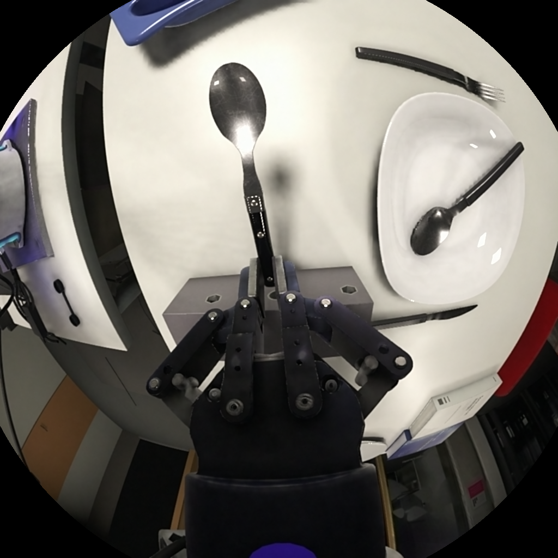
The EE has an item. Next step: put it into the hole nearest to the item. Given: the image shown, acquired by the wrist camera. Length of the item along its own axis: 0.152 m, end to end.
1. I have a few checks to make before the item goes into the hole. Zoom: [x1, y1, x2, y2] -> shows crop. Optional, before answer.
[220, 220, 340, 340]
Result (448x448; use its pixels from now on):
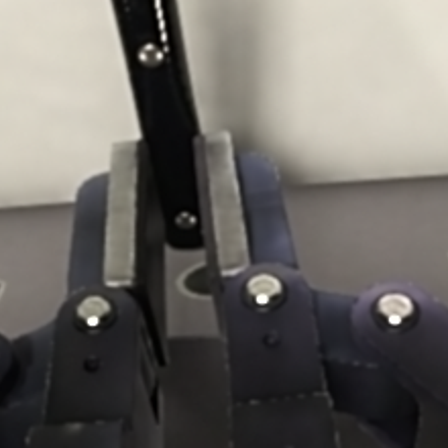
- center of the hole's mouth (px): (222, 279)
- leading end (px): (194, 246)
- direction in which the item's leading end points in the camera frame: [0.11, 0.68, 0.72]
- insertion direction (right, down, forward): [0.10, 0.88, 0.46]
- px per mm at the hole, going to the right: 4.5
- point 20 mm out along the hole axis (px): (213, 199)
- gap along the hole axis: 12 mm
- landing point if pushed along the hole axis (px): (200, 291)
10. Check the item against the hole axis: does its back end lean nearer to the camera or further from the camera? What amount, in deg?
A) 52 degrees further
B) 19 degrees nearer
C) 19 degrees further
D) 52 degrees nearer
B
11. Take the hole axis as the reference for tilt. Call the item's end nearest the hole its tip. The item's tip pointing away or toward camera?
away
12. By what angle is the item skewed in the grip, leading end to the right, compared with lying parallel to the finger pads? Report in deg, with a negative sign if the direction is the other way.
0
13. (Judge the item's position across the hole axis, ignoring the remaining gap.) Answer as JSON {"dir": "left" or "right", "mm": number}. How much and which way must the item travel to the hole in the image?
{"dir": "right", "mm": 5}
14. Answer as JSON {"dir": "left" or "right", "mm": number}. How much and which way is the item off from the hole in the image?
{"dir": "left", "mm": 5}
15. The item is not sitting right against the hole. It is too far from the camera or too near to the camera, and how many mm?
Too near to the camera, by 4 mm.
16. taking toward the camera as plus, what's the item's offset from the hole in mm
+4 mm
